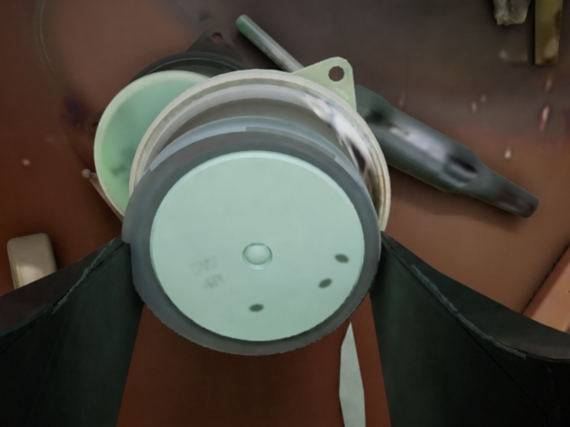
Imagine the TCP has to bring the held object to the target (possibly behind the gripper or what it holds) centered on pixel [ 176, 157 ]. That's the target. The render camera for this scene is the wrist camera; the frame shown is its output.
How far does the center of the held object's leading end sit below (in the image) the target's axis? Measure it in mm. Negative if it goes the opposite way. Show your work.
Leading end at (260, 197), target at (176, 157)
Gap along the axis ≈ 18.8 mm
Pushed straight on, it lands at (263, 188)
Its miss has a component of 30.6 px down in the image
Scale that way ≈ 3.0 px/mm
Offset = 30.6 / 3.0 = 10.2 mm
Answer: 10.2

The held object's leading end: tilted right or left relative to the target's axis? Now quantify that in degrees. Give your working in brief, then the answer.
Leading end at (260, 197)
30 mm back along its center line: (257, 244)
If it were straight, that would be at (255, 218)
The difference has a component of 0.9 px right
At about 4.05 px/mm, that's 0.9 / 4.05 = 0.2 mm
Its back end leans asin(0.2 / 30) = 0° that way
Answer: 0°

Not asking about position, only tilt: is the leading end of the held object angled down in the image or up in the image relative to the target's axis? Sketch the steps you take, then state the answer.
Leading end at (260, 197)
30 mm back along its center line: (257, 244)
If it were straight, that would be at (255, 218)
The difference has a component of 27.4 px down in the image
At about 3.94 px/mm, that's 27.4 / 3.94 = 7.0 mm
Its back end leans asin(7.0 / 30) = 13° that way, so its leading end points up in the image
Answer: up

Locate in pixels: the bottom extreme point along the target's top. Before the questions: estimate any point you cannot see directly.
(179, 239)

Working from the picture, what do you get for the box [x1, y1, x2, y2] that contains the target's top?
[93, 73, 259, 239]

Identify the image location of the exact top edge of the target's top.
(173, 71)

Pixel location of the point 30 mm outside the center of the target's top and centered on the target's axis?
(155, 168)
